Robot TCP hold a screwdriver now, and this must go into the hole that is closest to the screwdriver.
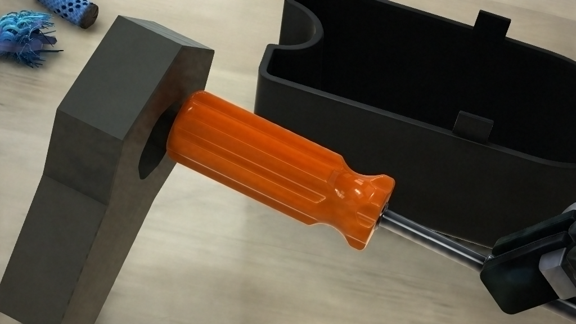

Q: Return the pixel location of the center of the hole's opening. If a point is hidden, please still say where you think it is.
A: [159, 140]

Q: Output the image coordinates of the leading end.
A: [178, 120]

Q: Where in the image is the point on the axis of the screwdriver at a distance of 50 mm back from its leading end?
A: [296, 176]

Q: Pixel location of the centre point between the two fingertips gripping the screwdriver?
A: [503, 275]

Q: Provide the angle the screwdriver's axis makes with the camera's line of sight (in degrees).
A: 81°

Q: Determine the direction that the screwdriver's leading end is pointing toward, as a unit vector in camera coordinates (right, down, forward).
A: [-0.90, -0.43, 0.09]

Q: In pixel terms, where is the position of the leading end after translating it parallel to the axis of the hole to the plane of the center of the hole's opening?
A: [169, 115]

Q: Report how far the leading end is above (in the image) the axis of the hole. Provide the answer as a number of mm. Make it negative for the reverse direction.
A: +10

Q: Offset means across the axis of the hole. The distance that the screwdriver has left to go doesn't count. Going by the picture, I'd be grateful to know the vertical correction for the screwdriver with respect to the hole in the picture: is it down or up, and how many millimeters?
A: Down, 10 mm

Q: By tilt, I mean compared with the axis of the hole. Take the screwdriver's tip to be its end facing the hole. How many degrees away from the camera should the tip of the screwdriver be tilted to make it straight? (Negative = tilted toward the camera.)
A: 6°

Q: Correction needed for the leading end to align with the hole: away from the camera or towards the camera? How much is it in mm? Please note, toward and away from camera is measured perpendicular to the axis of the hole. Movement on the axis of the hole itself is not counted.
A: Away, 3 mm

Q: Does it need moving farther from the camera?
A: Yes.
